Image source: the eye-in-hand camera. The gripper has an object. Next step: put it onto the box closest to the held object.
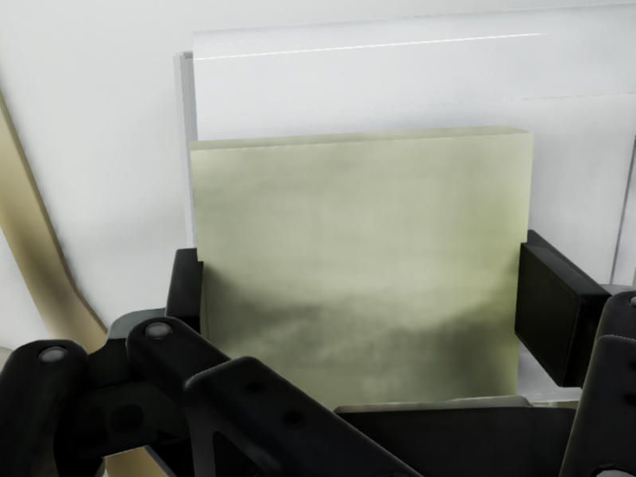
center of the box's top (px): [410, 241]
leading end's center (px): [347, 285]
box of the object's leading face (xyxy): [189, 123, 504, 427]
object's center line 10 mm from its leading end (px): [354, 295]
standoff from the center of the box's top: 14.4 mm
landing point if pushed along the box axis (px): [338, 267]
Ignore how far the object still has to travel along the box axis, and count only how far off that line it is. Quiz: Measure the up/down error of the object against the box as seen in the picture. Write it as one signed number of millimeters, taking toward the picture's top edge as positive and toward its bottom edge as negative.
-7.4 mm
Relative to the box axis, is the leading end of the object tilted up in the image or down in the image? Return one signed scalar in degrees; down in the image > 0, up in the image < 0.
6
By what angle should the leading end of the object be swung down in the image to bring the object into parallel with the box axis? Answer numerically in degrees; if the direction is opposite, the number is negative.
-6
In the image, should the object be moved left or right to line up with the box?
Right
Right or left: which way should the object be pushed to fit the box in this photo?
It should be pushed to the right.
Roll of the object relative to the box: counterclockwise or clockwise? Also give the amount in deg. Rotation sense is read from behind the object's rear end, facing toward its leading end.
0°
